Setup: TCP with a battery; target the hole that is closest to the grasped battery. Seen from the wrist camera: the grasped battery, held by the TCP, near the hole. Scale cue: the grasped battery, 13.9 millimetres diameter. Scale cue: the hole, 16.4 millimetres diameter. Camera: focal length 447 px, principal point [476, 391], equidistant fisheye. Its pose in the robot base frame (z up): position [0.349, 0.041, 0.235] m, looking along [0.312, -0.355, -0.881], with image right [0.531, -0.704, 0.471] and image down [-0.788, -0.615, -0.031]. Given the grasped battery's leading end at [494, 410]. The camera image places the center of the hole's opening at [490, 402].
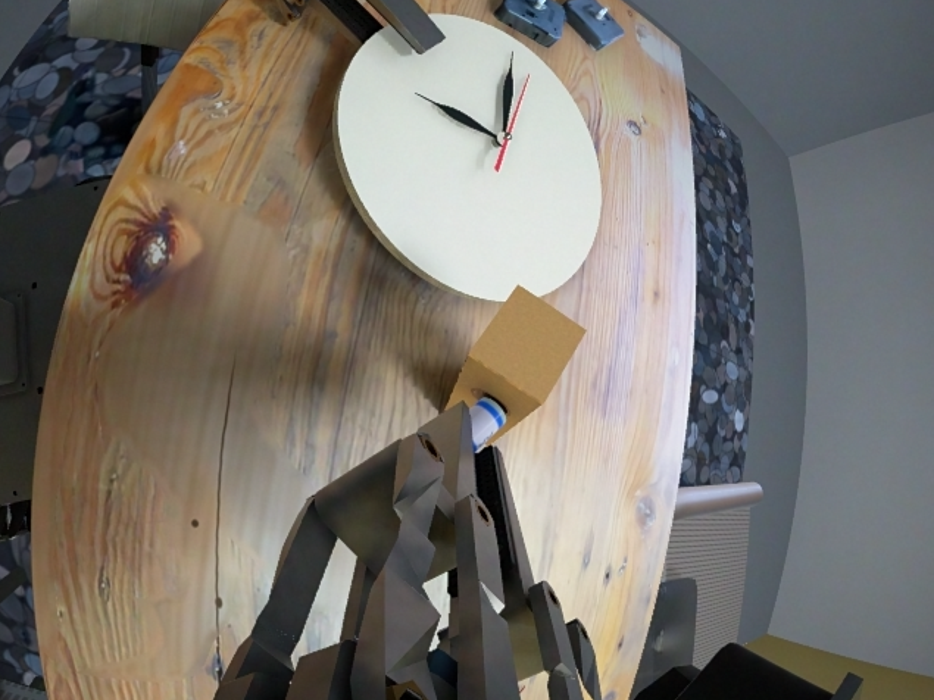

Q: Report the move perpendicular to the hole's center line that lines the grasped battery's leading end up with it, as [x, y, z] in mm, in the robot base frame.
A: [0.0, 1.4, -3.8]
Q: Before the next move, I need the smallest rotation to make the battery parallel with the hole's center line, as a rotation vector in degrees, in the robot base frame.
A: [0, -2, 14]
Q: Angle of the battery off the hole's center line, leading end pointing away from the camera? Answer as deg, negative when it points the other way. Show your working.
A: If it were straight, the battery would be seen about 73° from end-on
It's seen about 66° from end-on
Its back end leans 73 - 66 = 7° towards the camera, so its leading end points away from the camera
So: 7
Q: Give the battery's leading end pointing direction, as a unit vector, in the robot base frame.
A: [0.97, -0.24, -0.03]
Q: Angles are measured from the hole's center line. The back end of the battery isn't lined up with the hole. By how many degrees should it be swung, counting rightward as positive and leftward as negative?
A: +12°
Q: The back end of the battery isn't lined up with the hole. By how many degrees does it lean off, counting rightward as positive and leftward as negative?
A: -12°
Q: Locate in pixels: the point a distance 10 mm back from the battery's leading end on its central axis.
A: [477, 425]
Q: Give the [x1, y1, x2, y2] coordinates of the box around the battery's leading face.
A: [481, 396, 507, 422]
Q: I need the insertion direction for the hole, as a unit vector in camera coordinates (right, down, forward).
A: [0.53, -0.79, 0.31]
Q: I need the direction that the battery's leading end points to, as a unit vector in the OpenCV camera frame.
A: [0.67, -0.62, 0.41]
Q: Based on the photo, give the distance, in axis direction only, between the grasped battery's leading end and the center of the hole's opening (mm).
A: 2.9 mm
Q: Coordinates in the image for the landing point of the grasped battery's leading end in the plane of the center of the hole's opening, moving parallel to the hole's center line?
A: [497, 404]
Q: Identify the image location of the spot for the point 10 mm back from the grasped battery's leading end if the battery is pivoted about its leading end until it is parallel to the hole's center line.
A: [481, 429]
